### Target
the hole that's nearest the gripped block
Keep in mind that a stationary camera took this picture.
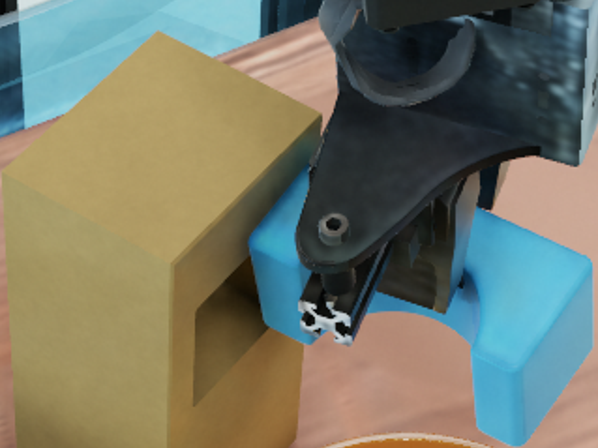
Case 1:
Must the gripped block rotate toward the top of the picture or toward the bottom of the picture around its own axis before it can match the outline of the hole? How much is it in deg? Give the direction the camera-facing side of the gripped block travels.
Up, 10 degrees
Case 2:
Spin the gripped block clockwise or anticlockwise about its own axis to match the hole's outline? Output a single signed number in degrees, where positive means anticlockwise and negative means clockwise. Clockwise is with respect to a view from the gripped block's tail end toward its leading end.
-10
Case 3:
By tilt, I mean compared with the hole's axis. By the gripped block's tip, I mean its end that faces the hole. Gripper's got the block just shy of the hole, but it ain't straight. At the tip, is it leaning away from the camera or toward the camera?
Away
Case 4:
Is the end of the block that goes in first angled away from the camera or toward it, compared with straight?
away
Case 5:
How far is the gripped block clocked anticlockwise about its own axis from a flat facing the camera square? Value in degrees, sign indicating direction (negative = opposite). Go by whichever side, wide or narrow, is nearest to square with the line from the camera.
-30
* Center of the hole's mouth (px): (240, 312)
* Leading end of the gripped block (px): (292, 231)
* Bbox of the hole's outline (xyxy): [192, 215, 288, 409]
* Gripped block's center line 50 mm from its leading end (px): (497, 328)
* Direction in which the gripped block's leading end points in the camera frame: [-0.82, -0.41, 0.41]
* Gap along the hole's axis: 2.3 mm
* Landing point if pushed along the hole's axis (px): (283, 226)
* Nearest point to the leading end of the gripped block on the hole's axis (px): (248, 317)
